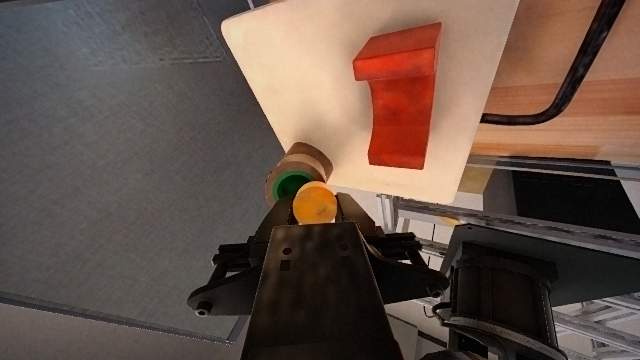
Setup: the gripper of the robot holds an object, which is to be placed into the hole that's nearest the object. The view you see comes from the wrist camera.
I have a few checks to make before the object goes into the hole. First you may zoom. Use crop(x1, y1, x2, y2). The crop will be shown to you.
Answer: crop(250, 160, 380, 290)
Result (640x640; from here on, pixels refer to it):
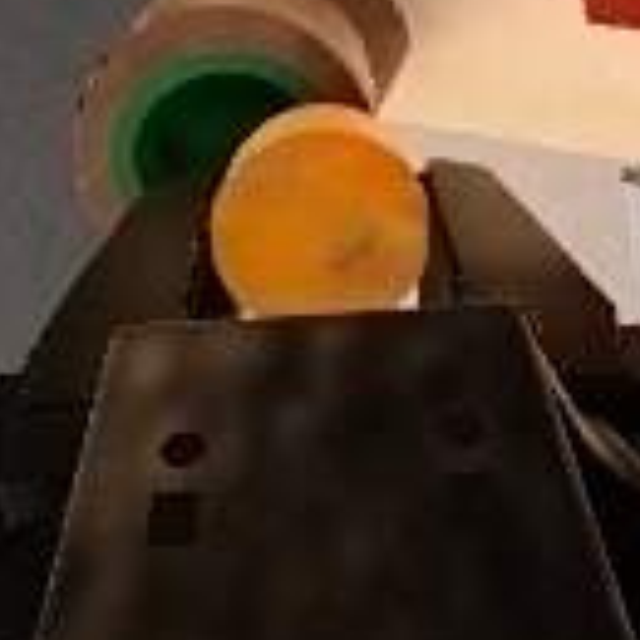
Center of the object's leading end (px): [320, 190]
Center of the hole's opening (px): [226, 157]
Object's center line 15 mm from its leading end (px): [320, 215]
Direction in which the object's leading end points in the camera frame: [-0.03, -0.12, 0.99]
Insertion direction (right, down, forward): [-0.01, -0.30, 0.95]
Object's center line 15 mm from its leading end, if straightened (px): [318, 234]
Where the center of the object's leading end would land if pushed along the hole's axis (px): [320, 177]
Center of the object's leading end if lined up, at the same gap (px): [222, 170]
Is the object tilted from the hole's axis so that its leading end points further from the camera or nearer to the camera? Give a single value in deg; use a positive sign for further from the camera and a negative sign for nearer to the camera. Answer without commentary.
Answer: 10
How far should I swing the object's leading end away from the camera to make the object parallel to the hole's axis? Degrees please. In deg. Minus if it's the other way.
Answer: -10
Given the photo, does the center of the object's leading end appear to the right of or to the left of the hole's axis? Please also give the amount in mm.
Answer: 14.6 mm right
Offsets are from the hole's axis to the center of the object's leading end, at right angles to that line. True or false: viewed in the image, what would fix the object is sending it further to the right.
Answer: False
